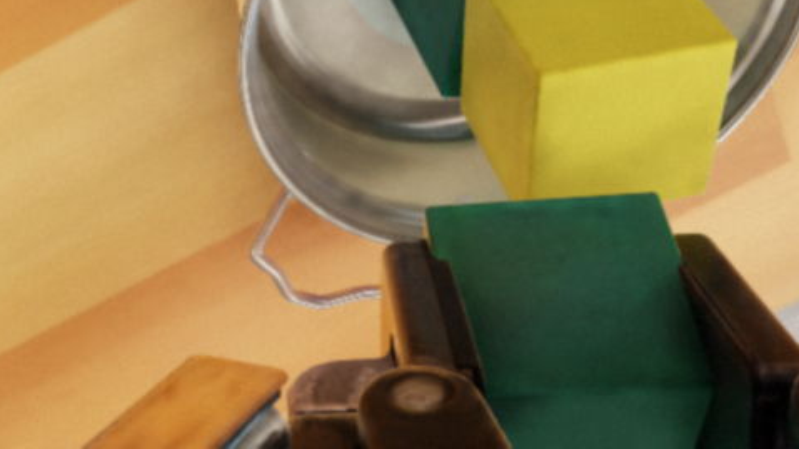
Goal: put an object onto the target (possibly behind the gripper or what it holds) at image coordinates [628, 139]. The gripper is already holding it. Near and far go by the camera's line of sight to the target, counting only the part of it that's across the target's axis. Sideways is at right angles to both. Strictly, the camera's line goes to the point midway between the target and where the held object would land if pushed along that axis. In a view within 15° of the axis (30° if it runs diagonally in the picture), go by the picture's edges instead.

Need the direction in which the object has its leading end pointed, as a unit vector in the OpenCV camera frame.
[-0.04, -0.65, 0.76]

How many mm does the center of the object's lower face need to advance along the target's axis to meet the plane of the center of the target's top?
17.9 mm

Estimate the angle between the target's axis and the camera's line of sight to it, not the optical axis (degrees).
48.6

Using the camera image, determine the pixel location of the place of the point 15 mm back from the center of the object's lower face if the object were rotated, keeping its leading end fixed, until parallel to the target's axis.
[577, 361]

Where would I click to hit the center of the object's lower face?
[532, 274]

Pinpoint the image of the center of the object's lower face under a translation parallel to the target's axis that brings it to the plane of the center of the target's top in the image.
[485, 184]

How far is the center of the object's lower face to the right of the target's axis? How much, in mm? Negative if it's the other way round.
-20.5

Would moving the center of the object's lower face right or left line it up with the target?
right

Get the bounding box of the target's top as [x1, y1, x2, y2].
[524, 39, 741, 232]

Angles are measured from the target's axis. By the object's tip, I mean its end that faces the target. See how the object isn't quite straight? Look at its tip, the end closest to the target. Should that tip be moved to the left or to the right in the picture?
Left

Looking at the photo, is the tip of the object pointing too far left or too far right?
It's pointing too far right.

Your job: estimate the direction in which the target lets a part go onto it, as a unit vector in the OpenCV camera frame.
[-0.22, -0.60, 0.77]

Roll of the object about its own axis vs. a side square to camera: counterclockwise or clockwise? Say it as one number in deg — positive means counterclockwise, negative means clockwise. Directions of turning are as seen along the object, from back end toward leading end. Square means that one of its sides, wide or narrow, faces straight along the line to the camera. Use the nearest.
-13.2
